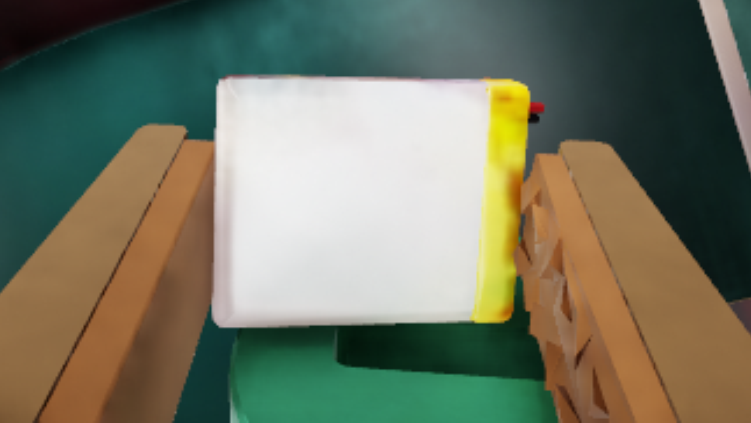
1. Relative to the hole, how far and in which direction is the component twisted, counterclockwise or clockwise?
It's twisted 13° counterclockwise.
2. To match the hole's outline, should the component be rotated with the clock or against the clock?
with
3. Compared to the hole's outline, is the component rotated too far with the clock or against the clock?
against
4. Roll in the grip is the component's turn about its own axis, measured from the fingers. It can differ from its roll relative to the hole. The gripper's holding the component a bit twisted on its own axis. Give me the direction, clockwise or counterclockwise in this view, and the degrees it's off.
Counterclockwise, 13°
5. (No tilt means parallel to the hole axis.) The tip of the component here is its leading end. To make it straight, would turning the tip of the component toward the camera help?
No
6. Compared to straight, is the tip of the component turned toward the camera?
Yes
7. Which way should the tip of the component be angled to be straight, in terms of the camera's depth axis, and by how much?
Away from the camera, 12°
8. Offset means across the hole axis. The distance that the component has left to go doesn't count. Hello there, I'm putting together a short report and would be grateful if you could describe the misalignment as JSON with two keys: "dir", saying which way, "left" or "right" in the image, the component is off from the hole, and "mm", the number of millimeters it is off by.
{"dir": "left", "mm": 12}
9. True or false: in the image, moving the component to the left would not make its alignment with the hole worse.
False
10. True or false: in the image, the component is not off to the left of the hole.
False
